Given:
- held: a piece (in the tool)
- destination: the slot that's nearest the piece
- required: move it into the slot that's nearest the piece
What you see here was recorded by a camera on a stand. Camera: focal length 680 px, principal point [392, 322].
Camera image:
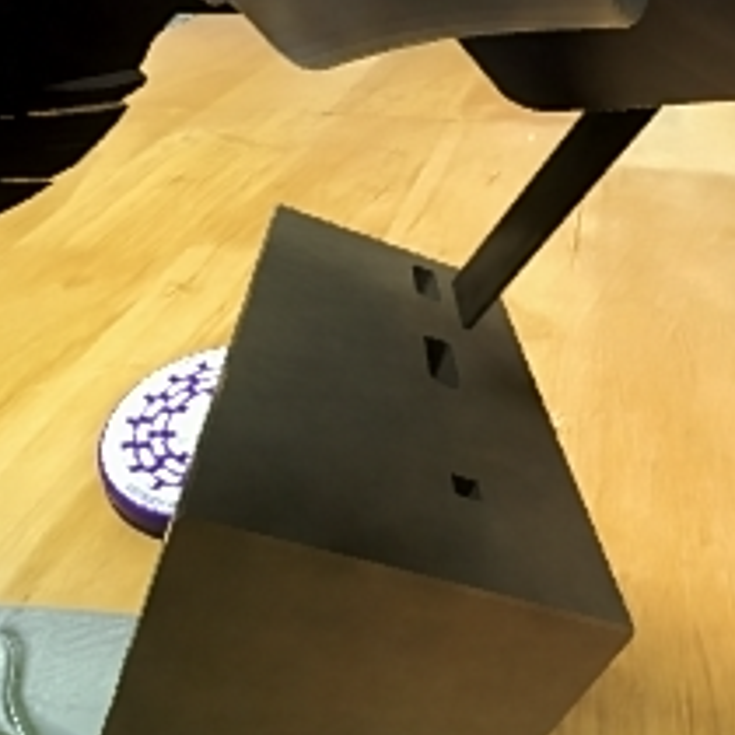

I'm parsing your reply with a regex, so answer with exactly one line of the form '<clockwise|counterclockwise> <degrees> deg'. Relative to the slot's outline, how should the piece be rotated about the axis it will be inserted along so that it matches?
clockwise 12.3 deg
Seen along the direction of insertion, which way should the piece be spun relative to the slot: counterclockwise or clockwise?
It should be spun clockwise.
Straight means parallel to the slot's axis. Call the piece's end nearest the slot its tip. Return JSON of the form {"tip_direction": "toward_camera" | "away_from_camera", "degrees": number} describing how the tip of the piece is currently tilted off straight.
{"tip_direction": "away_from_camera", "degrees": 10.2}
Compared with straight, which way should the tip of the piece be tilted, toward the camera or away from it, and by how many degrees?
Toward the camera, 10.2°
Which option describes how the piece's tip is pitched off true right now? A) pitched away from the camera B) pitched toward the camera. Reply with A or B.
A
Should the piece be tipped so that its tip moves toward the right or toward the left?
Its tip should move toward the right.
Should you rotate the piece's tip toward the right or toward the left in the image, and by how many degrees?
Toward the right, 9.9°
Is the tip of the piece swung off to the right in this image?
No.
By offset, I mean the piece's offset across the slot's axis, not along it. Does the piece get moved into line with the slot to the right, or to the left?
right
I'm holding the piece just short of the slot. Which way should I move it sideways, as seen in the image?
Right.
